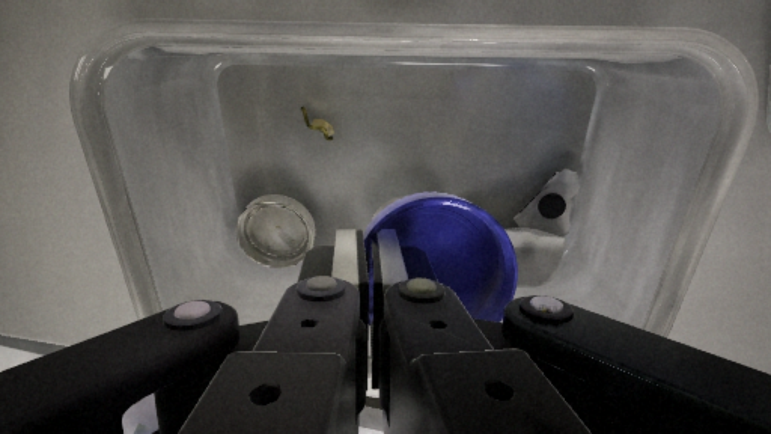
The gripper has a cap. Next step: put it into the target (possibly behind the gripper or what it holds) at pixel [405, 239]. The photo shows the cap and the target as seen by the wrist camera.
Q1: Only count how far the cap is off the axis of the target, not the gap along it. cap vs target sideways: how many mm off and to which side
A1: 6 mm, right
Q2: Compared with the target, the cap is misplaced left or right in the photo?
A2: Right
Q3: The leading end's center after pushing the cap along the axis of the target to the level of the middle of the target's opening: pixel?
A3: [426, 244]
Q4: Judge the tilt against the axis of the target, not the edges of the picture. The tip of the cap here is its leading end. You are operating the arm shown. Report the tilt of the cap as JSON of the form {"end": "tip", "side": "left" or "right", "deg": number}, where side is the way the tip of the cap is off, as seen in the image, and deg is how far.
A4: {"end": "tip", "side": "left", "deg": 6.7}
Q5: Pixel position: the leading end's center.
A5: [429, 265]
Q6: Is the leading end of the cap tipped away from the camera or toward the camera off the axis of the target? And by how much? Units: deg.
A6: Away, 16.7°
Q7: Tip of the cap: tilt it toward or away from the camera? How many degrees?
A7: Toward, 16.7°
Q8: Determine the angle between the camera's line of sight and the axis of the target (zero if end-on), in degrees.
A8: 31.4°
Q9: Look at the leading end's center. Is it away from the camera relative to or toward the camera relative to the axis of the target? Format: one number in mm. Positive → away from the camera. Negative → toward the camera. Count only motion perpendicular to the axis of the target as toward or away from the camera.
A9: 2
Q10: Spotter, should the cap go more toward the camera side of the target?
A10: Yes
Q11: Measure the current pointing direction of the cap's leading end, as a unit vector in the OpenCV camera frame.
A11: [-0.07, -0.19, 0.98]
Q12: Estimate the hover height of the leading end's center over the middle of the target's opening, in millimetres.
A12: 10 mm
